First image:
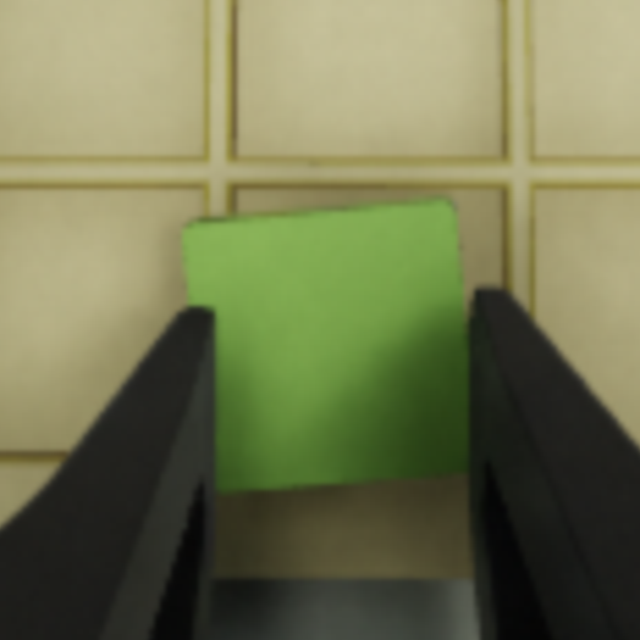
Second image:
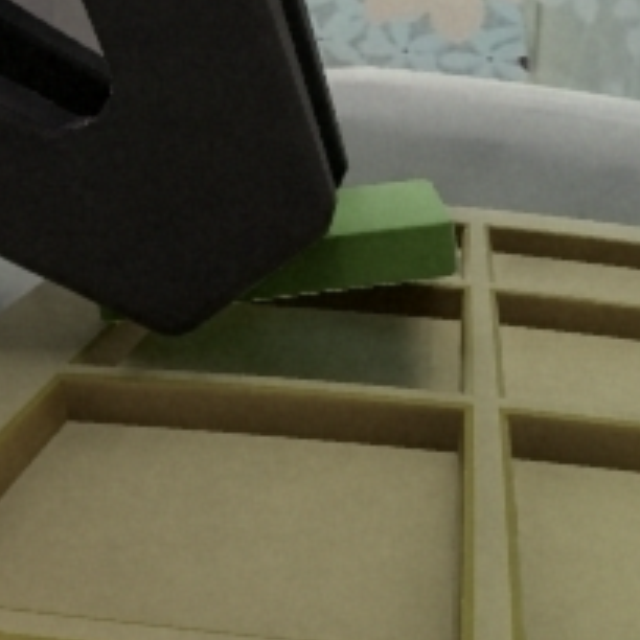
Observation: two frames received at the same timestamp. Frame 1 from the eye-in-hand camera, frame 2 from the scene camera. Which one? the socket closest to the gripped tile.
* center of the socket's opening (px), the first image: [367, 322]
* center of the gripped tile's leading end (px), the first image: [333, 338]
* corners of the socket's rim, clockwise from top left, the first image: [230, 186], [505, 186], [508, 461], [227, 459]
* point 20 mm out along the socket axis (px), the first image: [365, 338]
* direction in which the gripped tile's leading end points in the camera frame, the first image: [0.05, -0.09, 0.99]
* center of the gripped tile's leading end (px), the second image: [287, 263]
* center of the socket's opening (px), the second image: [295, 316]
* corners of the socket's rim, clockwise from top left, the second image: [76, 362], [176, 266], [465, 286], [464, 391]
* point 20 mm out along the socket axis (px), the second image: [305, 55]
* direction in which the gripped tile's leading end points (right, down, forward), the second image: [0.13, 0.87, 0.47]
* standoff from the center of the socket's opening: 3.3 mm
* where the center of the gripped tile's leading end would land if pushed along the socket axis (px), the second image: [285, 304]
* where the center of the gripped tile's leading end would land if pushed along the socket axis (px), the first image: [334, 335]

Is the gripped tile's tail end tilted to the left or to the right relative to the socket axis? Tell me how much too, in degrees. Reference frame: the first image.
left, 2 deg

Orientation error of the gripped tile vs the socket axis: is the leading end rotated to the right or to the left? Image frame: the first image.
right

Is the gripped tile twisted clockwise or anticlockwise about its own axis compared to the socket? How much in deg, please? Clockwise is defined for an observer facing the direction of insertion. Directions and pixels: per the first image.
anticlockwise, 5 deg

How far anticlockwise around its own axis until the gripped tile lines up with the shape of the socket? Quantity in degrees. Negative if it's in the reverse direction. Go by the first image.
-5

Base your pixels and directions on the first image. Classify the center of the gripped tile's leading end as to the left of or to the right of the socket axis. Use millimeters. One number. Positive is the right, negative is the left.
-3.2

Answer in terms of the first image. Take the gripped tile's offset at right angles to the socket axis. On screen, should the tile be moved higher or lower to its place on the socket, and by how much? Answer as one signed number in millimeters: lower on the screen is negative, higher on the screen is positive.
+1.3 mm

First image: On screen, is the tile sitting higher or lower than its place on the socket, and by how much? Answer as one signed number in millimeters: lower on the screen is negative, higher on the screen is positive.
-1.3 mm

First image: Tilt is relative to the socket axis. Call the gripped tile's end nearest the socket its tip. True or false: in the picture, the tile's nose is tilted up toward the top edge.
True

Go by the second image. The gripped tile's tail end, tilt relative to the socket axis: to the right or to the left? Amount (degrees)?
left, 10 deg

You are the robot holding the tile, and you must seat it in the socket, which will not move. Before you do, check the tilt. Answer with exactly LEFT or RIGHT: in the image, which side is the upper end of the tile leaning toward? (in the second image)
LEFT

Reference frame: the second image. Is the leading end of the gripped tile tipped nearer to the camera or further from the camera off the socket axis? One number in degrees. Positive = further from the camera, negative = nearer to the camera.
-3
